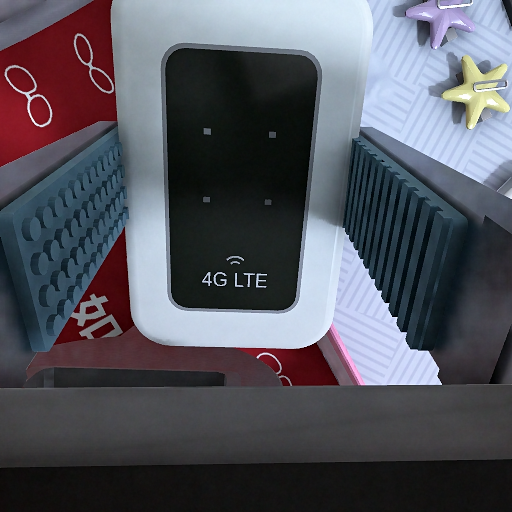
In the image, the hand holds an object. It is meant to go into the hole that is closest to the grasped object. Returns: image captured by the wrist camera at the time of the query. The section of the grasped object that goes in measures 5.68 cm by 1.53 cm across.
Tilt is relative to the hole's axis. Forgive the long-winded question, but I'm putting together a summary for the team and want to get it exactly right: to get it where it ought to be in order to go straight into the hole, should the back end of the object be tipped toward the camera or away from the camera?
Away

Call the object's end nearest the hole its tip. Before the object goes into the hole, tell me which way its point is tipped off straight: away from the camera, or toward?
Away

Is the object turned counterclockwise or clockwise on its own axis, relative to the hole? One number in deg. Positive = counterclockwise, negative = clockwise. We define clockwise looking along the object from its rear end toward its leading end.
0

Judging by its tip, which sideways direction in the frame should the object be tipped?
Left

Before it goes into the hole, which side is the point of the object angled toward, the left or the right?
It's angled toward the right.
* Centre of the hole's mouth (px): (130, 379)
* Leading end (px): (232, 337)
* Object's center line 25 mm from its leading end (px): (235, 260)
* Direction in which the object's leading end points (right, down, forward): [-0.05, 0.93, 0.38]
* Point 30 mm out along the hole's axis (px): (132, 280)
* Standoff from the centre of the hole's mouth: 14.0 mm
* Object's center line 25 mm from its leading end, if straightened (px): (236, 254)
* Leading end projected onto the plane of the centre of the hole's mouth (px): (230, 382)
